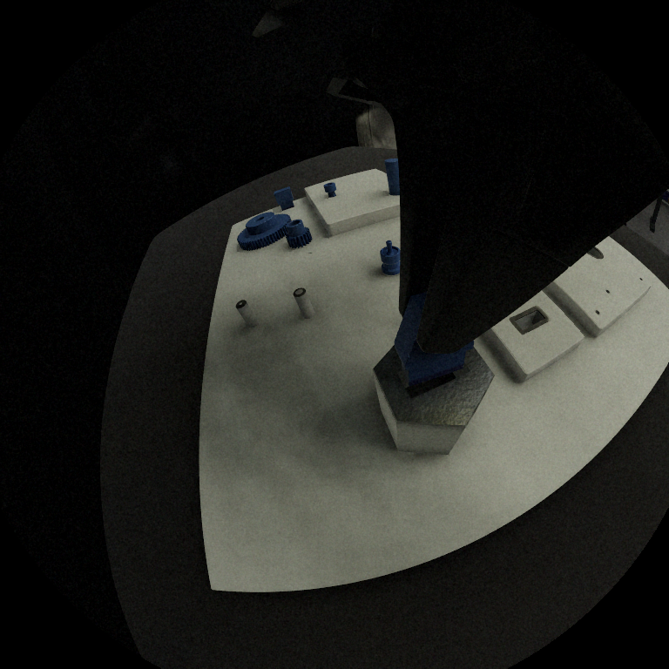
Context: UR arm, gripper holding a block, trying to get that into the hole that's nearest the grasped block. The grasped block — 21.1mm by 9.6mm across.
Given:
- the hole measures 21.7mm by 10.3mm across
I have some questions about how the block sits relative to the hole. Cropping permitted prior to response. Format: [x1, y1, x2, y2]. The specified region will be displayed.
[360, 290, 520, 450]
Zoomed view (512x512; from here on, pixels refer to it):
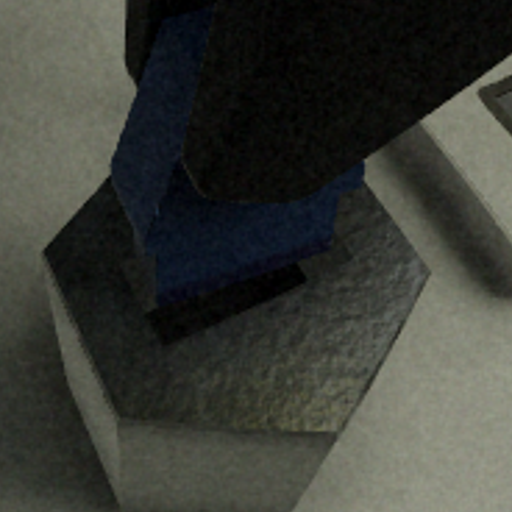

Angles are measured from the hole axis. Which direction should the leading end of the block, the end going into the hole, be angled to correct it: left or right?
left

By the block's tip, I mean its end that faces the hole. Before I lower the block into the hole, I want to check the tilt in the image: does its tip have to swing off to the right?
No

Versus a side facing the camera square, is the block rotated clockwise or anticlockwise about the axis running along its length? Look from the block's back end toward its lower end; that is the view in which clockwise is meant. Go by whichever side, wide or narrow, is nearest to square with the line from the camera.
anticlockwise

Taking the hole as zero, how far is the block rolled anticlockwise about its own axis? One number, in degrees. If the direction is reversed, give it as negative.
-5.2

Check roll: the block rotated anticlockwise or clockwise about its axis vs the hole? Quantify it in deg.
5.2° clockwise

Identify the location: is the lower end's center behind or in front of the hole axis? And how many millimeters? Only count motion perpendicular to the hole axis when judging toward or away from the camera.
0.2 mm in front

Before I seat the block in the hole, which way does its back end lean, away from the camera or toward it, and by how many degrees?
Away from the camera, by 8.4 degrees.

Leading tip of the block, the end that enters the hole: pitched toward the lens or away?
Toward the lens

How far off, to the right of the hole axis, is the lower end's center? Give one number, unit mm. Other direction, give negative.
-0.5

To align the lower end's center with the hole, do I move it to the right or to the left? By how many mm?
0.5 mm right
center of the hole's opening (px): [238, 262]
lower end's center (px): [233, 254]
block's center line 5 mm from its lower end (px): [235, 219]
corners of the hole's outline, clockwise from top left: [119, 263], [302, 184], [354, 258], [161, 347]
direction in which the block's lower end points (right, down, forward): [0.23, 0.75, 0.62]
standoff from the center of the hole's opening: 1.7 mm
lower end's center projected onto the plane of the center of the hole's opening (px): [232, 263]
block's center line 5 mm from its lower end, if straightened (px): [237, 225]
